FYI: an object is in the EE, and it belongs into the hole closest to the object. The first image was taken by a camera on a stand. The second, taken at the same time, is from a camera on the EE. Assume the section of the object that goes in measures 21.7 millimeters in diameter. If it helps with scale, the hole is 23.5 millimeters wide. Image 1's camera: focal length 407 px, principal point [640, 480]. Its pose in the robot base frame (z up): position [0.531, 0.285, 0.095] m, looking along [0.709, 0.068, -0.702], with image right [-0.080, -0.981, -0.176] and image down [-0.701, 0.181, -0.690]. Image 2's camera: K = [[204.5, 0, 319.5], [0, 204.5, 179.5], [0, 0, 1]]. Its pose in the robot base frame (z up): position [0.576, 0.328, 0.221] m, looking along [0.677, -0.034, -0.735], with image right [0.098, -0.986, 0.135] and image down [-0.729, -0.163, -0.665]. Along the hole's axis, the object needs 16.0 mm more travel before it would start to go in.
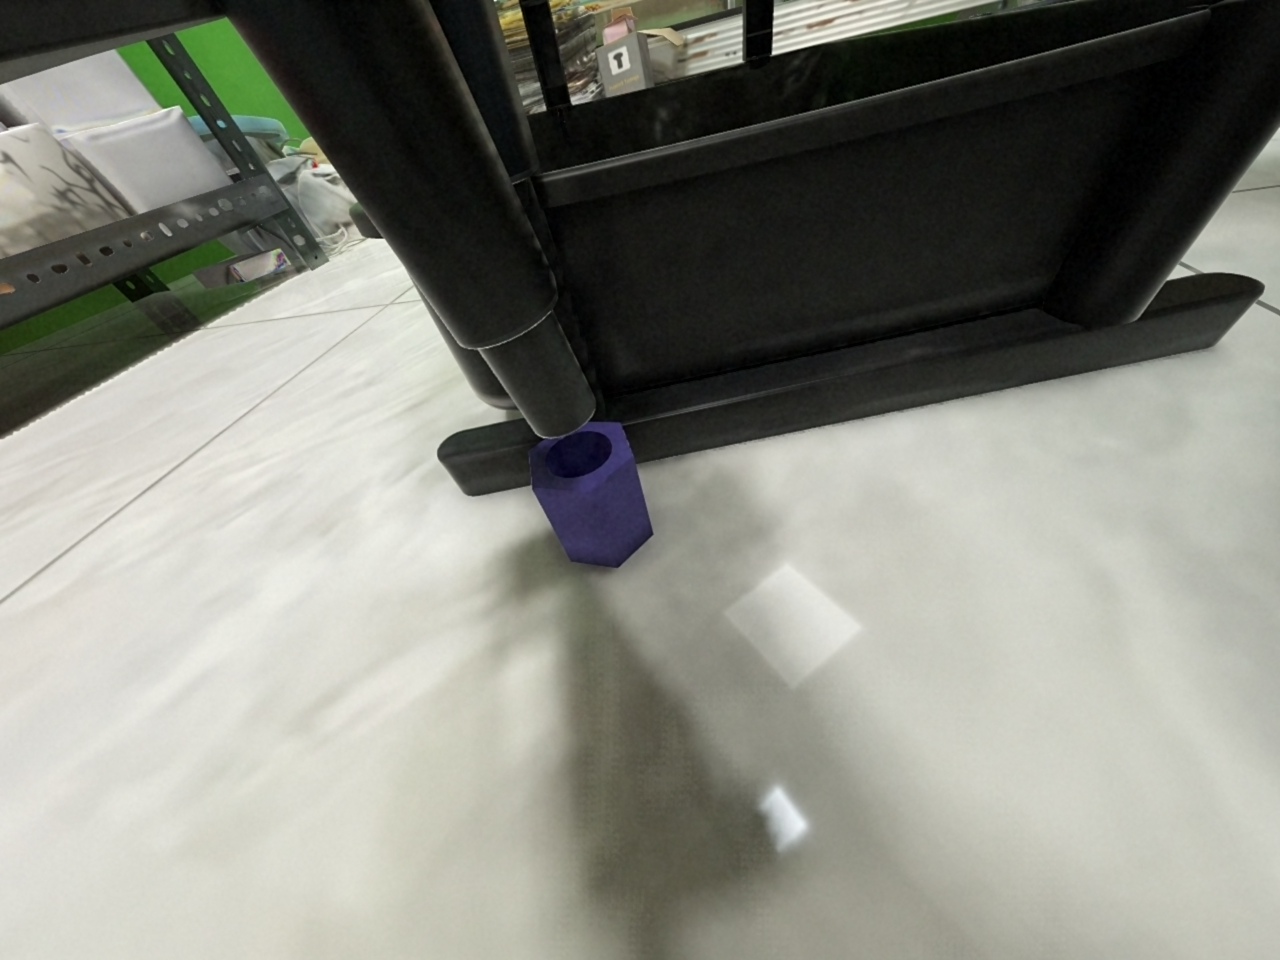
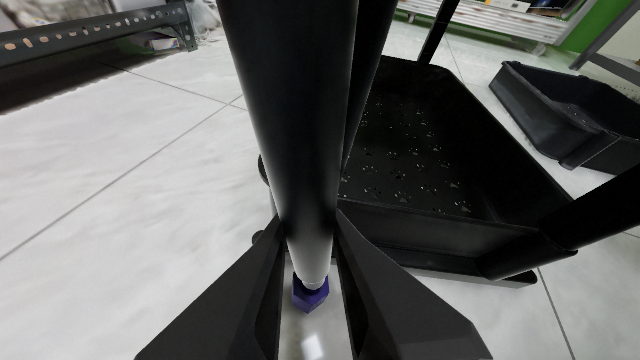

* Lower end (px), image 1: [565, 415]
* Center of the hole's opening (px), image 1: [578, 453]
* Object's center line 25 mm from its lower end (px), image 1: [525, 346]
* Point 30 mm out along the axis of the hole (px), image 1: [549, 376]
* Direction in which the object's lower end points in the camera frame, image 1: [0.30, 0.63, 0.71]
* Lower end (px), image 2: [313, 276]
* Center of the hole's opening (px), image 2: [311, 282]
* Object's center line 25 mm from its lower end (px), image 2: [312, 268]
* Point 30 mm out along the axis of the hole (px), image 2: [314, 271]
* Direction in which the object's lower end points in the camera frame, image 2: [0.00, 0.65, 0.76]
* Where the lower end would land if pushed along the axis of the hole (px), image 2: [311, 282]
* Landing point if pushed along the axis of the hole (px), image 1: [579, 452]

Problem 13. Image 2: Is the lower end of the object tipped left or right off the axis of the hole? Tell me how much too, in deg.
7 degrees right

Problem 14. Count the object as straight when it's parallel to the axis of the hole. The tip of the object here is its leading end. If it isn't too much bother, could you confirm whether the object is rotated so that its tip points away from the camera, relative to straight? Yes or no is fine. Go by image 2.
Yes

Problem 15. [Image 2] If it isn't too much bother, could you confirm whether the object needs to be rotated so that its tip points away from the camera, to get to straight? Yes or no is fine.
No
